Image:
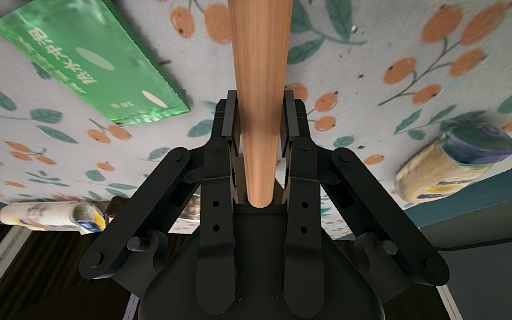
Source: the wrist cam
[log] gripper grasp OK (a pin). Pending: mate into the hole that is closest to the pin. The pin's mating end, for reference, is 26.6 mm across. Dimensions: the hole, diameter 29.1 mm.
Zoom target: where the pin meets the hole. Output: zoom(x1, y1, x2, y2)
zoom(220, 110, 330, 220)
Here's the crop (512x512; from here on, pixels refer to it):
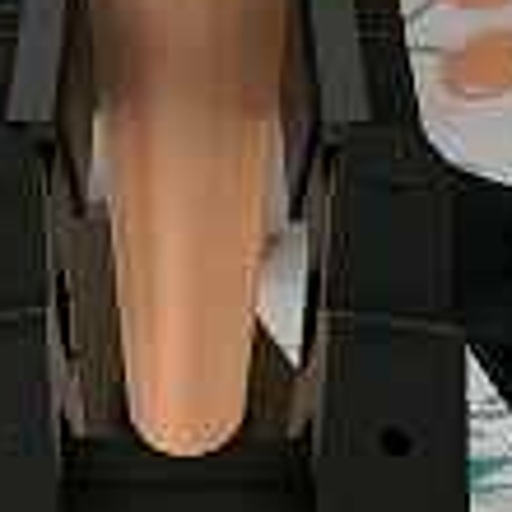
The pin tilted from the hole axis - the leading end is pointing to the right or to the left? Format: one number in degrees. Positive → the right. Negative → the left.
-2.9
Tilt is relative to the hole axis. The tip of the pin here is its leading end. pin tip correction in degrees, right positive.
2.9
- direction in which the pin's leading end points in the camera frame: [0.02, 0.67, 0.74]
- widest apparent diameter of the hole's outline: 125 px
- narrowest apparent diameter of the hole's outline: 117 px
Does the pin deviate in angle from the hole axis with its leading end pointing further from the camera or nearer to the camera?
nearer
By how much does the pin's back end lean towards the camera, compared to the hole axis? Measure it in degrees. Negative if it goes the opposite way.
-7.4
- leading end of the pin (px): (186, 404)
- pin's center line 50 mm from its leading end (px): (186, 263)
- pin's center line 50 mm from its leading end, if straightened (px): (176, 293)
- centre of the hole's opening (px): (179, 411)
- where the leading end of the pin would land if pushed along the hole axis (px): (187, 411)
